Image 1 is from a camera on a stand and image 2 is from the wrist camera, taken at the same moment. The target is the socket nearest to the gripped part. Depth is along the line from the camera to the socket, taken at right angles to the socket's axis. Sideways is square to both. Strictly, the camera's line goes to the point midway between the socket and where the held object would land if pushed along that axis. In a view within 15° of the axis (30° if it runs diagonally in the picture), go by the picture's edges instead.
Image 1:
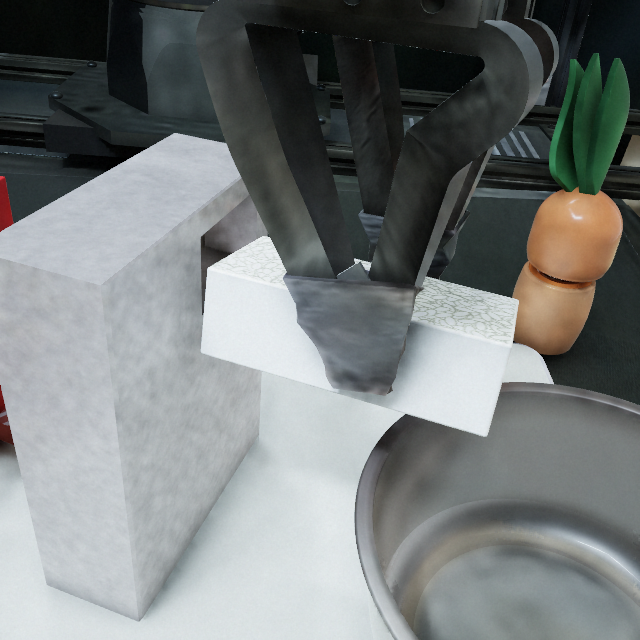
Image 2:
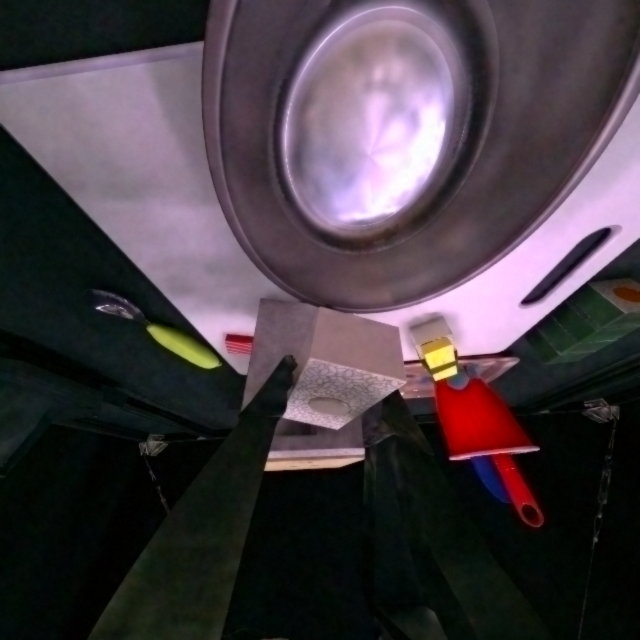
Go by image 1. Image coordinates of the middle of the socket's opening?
x=231, y=249

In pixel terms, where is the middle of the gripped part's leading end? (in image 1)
x=233, y=290

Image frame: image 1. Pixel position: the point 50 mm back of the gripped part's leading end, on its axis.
x=420, y=339

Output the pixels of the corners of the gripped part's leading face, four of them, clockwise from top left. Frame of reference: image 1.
x=206, y=267, x=262, y=235, x=254, y=310, x=199, y=353

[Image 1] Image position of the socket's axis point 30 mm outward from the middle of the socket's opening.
x=333, y=274

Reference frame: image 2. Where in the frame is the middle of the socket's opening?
x=287, y=413

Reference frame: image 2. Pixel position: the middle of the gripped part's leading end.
x=312, y=403

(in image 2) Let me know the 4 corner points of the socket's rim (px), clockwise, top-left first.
x=259, y=393, x=315, y=394, x=316, y=435, x=254, y=436

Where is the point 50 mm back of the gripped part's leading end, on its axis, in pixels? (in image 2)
x=336, y=366

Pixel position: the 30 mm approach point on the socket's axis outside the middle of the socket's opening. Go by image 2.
x=294, y=396

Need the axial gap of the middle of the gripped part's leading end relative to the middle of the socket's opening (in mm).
7.2 mm

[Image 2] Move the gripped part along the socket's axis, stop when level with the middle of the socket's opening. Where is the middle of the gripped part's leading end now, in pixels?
x=309, y=407

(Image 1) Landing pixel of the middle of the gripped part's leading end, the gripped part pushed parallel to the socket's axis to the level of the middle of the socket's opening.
x=208, y=284

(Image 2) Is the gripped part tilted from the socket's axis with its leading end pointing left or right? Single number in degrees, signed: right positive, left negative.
0

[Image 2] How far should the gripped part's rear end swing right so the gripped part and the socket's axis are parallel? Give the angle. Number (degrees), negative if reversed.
0

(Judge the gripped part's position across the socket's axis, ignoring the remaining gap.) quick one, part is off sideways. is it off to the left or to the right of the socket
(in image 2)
to the right

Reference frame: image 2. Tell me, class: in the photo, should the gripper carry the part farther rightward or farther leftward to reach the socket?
It should carry it farther leftward.

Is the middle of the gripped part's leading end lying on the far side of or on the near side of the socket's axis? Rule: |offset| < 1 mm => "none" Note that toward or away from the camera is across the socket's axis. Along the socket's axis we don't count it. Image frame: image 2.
far side

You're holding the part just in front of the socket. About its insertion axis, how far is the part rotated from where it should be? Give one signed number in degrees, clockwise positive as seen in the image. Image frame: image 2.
+11°

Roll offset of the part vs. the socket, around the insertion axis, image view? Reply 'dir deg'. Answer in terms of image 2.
cw 11

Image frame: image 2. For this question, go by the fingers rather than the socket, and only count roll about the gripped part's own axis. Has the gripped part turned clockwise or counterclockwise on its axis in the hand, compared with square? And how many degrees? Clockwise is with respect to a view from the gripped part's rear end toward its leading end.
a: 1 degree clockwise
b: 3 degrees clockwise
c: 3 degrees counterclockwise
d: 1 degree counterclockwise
b
